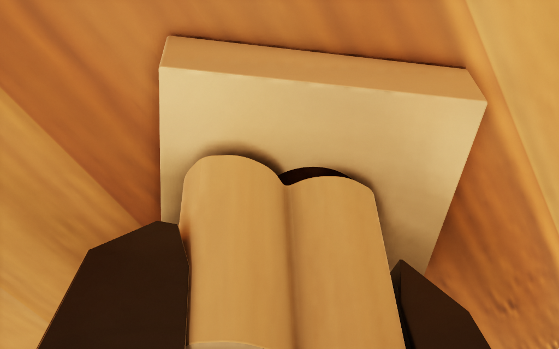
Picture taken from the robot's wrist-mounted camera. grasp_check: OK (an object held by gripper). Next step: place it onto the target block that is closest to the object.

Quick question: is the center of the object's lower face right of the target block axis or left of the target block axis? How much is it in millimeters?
6 mm left
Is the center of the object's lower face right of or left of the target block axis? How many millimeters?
6 mm left
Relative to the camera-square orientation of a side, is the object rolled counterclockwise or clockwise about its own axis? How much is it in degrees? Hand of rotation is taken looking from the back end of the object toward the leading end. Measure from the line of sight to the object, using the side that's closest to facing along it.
18° clockwise
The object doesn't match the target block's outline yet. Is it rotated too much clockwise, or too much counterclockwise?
It's rotated too much clockwise.
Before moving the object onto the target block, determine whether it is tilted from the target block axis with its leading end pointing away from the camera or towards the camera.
towards
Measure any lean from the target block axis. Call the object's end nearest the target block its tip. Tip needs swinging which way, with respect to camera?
Away from the camera.
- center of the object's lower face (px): (267, 224)
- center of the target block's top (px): (306, 213)
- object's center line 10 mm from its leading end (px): (268, 282)
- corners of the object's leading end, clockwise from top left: (193, 145), (387, 185), (322, 284), (160, 259)
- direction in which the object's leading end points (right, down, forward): [-0.04, -0.71, 0.70]
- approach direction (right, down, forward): [-0.04, -0.61, 0.79]
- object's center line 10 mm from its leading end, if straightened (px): (269, 276)
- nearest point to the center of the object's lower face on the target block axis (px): (308, 223)
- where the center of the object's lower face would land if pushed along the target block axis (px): (266, 214)
